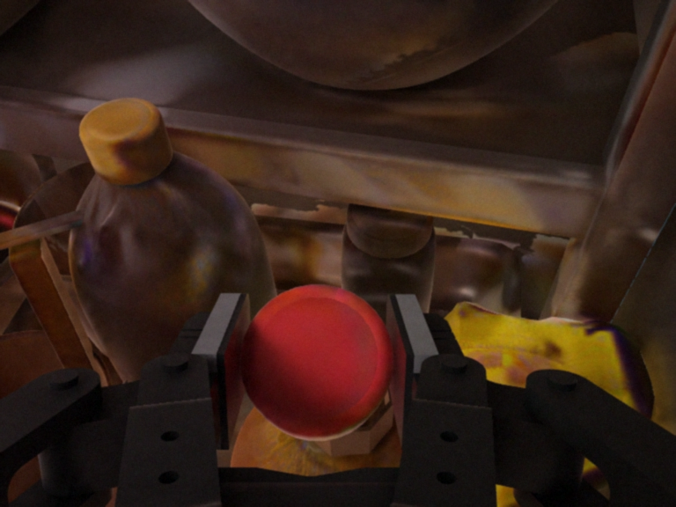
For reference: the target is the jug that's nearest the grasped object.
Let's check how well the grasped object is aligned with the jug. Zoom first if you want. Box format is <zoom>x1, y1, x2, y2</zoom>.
<zoom>210, 147, 570, 507</zoom>
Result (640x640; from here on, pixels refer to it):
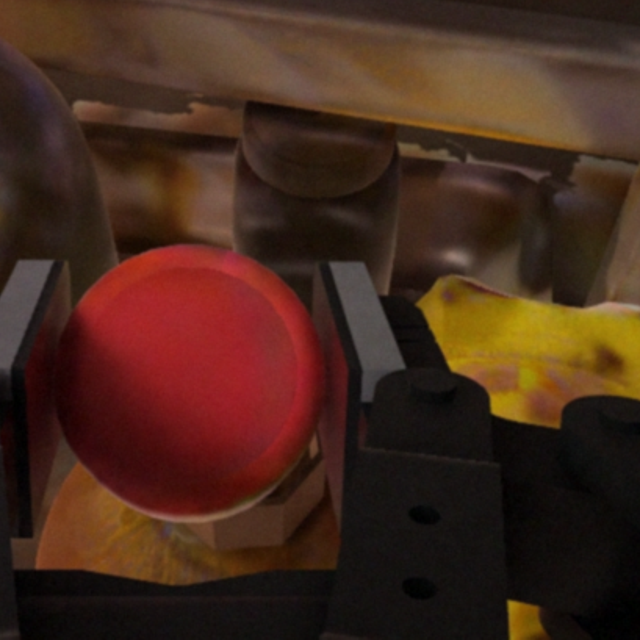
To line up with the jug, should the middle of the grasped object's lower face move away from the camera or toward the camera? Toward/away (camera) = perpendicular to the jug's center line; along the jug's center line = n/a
away
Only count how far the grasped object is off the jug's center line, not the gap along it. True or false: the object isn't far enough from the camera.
True
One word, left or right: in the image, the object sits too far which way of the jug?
left
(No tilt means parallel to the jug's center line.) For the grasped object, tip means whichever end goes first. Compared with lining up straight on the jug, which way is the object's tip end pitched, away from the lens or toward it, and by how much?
Away from the lens, 22°
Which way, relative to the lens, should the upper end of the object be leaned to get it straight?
Away from the lens
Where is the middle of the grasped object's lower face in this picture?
(191, 396)
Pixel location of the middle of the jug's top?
(241, 429)
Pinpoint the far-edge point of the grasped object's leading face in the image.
(184, 279)
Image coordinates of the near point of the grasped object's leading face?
(198, 523)
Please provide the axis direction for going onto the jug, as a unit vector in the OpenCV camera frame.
[0.03, 0.65, 0.76]
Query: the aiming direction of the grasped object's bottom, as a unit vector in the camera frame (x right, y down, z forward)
[-0.03, 0.33, 0.94]
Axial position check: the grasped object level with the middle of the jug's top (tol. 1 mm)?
no
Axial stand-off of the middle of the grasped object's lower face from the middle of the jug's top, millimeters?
25.6 mm
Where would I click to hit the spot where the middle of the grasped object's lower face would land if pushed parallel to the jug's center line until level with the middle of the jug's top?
(200, 474)
